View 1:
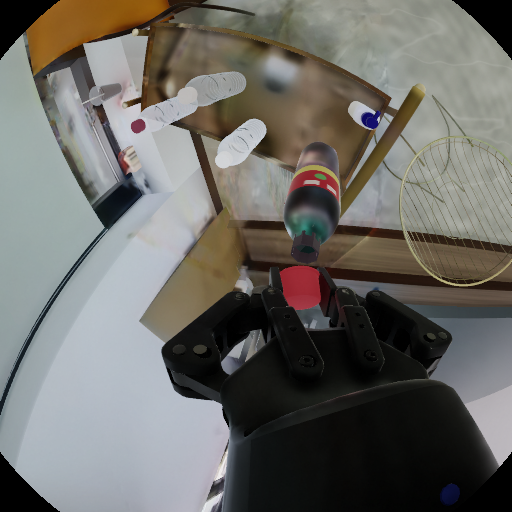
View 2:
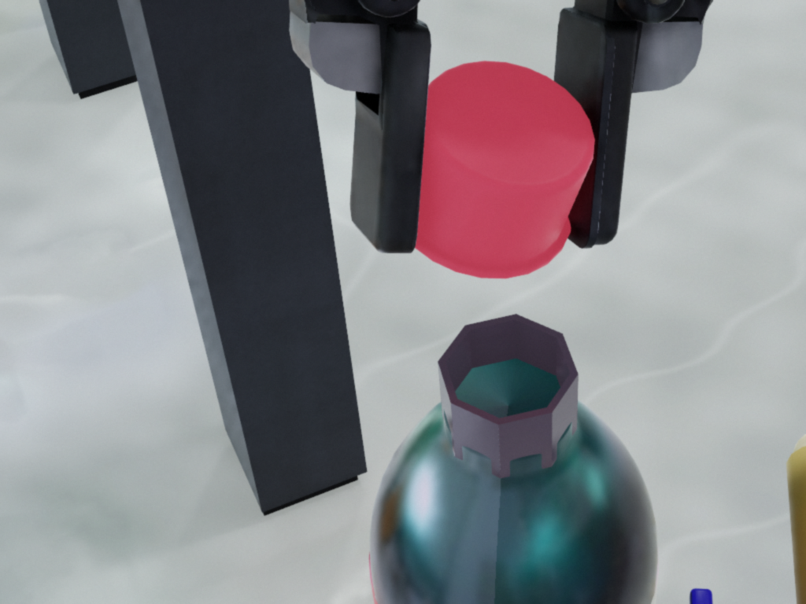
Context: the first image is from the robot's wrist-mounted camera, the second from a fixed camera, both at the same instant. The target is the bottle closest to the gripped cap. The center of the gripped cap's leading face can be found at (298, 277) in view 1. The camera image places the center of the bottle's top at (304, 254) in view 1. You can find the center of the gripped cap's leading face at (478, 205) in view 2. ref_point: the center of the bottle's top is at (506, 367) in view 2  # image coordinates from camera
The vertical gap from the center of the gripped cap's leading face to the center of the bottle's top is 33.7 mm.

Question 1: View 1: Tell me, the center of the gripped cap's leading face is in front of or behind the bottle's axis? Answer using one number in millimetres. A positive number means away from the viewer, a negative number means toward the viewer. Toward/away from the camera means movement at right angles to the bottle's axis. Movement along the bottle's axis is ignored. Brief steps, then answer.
View 1: leading end at (298, 277), bottle at (304, 254)
View 2: leading end at (478, 205), bottle at (506, 367)
Let g be the gap along the axis, d the offset away from view 1's camera, and s the offset to the right in view 1
s ≈ -1.6 mm
In view 1 it looks 17.7 mm out along the axis: 0.73 g + 0.68 d = 17.7
In view 2 it looks 28.2 mm out along the axis: 0.62 g - 0.75 d + 0.22 s = 28.2
Solving: g = 33.7 mm, d = -10.2 mm
=> -10.2
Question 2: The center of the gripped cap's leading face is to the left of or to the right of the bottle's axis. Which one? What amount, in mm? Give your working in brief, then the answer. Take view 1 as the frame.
Leading end at (298, 277), bottle at (304, 254)
Gap along the axis ≈ 33.7 mm
Pushed straight on, it lands at (304, 245)
Its miss has a component of 1.9 px to the left
Scale that way ≈ 1.15 px/mm
Offset = 1.9 / 1.15 = 1.7 mm
=> 1.7 mm left
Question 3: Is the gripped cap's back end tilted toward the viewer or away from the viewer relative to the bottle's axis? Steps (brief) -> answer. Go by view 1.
If it were straight, the gripped cap would be seen about 53° from end-on
It's seen about 61° from end-on
Its back end leans 61 - 53 = 8° away from the viewer, so its leading end points toward the viewer
=> away
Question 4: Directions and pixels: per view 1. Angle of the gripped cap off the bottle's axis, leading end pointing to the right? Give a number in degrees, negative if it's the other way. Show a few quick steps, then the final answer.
Leading end at (298, 277)
20 mm back along its center line: (299, 301)
If it were straight, that would be at (293, 299)
The difference has a component of 6.7 px to the right
At about 1.42 px/mm, that's 6.7 / 1.42 = 4.7 mm
Its back end leans asin(4.7 / 20) = 14° that way, so its leading end points to the left
=> -14
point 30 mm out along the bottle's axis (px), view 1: (299, 281)
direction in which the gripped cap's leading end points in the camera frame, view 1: [0.03, -0.82, 0.57]
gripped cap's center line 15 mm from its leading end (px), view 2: (499, 146)
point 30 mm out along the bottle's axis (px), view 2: (504, 258)
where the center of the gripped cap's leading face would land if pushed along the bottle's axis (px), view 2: (482, 329)
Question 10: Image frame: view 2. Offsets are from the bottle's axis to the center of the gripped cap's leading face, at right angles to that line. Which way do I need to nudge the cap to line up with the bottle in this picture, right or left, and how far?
Right, 4.3 mm
